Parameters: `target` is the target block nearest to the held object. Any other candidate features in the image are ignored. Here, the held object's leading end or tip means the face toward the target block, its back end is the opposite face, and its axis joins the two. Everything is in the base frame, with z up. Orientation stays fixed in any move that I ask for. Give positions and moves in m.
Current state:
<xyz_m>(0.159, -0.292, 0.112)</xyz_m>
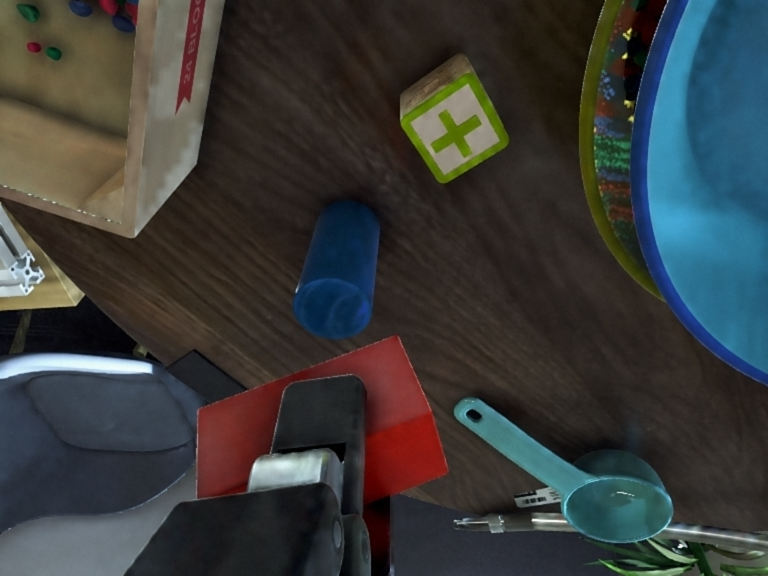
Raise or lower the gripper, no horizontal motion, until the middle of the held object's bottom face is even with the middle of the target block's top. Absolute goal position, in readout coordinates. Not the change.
(0.159, -0.292, 0.068)
